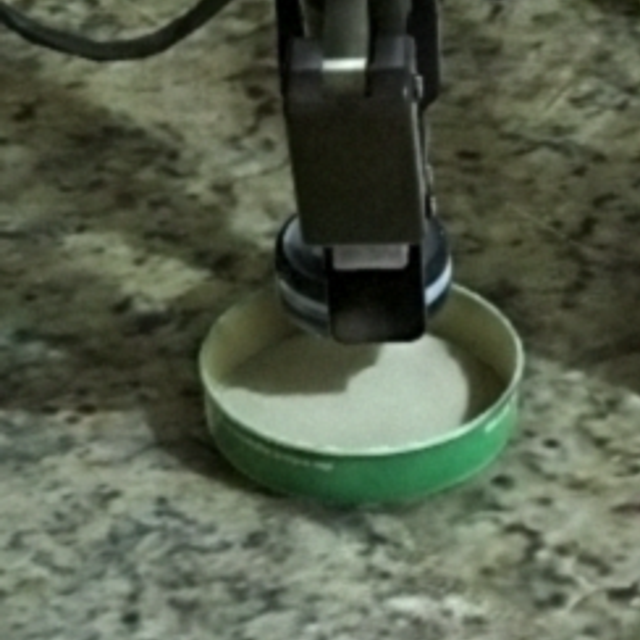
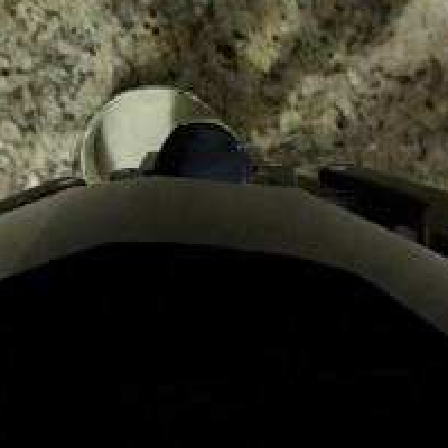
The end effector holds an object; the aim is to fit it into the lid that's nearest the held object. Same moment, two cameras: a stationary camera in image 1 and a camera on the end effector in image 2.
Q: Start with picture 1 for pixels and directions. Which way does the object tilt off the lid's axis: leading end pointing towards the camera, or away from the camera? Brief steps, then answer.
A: Leading end at (364,289)
10 mm back along its center line: (362,254)
If it were straight, that would be at (363,253)
The difference has a component of 1.7 px towards the camera
At about 2.41 px/mm, that's 1.7 / 2.41 = 0.7 mm
Its back end leans asin(0.7 / 10) = 4° that way, so its leading end points away from the camera
Answer: away
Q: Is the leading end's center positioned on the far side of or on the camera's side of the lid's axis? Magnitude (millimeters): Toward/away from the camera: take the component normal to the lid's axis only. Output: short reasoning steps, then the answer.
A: Picture 1: leading end at (364,289), lid at (361,357)
Picture 2: leading end at (202,159), lid at (156,160)
Let g be the gap along the axis, d the offset away from picture 1's camera, and s the offset to the right in picture 1
s ≈ 1.0 mm
In picture 1 it looks 15.6 mm out along the axis: 0.82 g + 0.57 d = 15.6
In picture 2 it looks 20.9 mm across the axis (right is positive): 0.92 d + 0.39 s = 20.9
Solving: g = 3.5 mm, d = 22.3 mm
Answer: far side, 22.3 mm
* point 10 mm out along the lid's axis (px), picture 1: (360,321)
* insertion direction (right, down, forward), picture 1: [-0.03, 0.82, 0.57]
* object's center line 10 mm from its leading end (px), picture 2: (201,165)
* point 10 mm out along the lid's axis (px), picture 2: (154,166)
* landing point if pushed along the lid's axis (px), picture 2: (201,157)
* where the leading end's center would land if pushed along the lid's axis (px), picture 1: (364,302)
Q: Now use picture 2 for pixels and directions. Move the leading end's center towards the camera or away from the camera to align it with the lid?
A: away
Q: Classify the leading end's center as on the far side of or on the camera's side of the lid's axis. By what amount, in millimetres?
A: camera's side, 2.9 mm
